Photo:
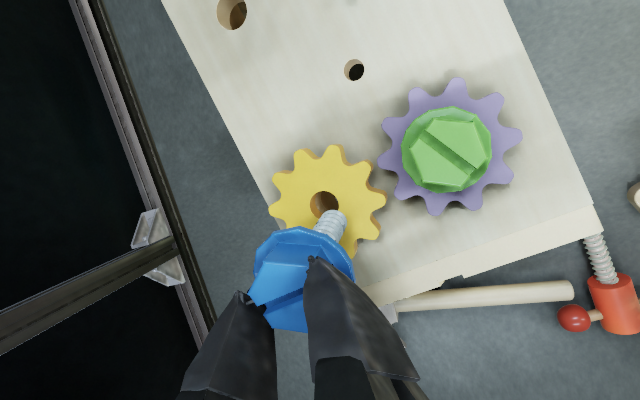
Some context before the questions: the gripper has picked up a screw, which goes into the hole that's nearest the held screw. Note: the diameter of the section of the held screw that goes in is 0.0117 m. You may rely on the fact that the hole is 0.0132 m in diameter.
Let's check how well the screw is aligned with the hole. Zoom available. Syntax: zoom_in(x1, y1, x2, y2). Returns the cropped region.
zoom_in(300, 180, 400, 280)
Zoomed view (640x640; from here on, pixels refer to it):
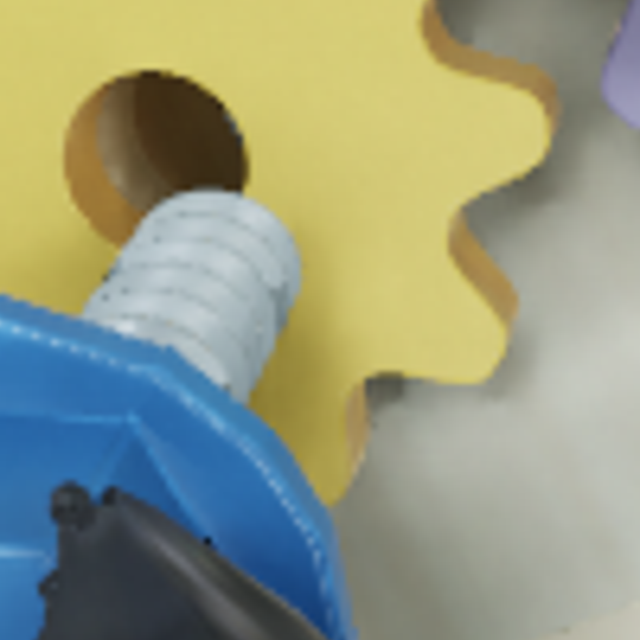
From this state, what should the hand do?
Swing the screw's tail end 8.0 deg toward the top of the picture, pivoting on its leading end. Shift the screw 6.2 mm to the left and 5.6 mm toward the top of the picture. Then slide it straight in.
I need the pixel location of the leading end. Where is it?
(229,260)
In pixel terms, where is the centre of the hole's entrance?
(154,165)
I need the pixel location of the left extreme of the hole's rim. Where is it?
(62,159)
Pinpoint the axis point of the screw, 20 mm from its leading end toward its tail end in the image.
(155,391)
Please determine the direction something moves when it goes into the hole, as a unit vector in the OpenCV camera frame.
[0.26, -0.21, 0.94]
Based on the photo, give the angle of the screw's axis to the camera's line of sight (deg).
27.0
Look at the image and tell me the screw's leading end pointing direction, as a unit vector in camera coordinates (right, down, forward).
[0.26, -0.34, 0.90]
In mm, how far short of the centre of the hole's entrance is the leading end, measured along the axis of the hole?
3.1 mm
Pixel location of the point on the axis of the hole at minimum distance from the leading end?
(142,175)
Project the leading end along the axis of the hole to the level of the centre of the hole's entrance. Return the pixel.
(239,248)
